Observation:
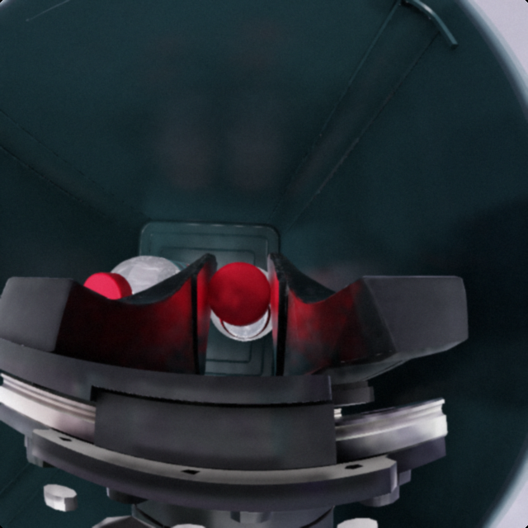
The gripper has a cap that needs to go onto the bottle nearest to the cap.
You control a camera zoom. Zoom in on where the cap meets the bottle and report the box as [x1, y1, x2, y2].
[140, 210, 310, 380]
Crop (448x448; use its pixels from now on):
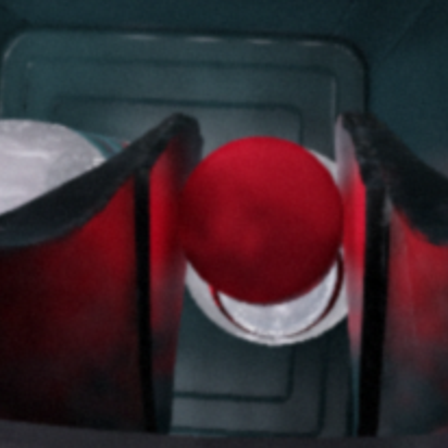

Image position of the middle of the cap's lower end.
(265, 227)

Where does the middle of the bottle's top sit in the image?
(275, 280)

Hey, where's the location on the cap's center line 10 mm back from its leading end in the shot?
(260, 219)

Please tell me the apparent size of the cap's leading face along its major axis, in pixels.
157

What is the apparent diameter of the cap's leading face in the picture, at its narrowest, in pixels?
154

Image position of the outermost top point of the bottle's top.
(274, 221)

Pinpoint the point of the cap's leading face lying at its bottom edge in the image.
(264, 306)

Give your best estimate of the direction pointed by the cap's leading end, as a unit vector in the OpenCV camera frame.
[0.00, 0.27, 0.96]

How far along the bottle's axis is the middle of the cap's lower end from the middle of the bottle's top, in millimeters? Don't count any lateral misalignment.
Hard to tell from nearly end-on: probably 0 to 16 mm. A look from the side would settle it.

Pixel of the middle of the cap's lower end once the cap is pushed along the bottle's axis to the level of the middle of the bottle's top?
(265, 225)

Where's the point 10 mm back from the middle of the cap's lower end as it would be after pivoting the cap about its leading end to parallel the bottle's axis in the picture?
(264, 231)

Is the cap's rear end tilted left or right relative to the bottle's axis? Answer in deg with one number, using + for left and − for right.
4

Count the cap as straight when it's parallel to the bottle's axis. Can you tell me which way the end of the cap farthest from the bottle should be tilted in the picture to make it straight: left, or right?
Right

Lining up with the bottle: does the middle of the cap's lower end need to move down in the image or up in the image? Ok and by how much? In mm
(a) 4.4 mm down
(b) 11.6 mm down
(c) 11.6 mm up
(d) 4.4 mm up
b

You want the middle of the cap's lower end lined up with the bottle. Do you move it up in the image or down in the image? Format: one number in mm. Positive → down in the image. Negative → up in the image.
11.6

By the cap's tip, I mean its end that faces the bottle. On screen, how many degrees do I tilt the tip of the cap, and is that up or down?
13°, up
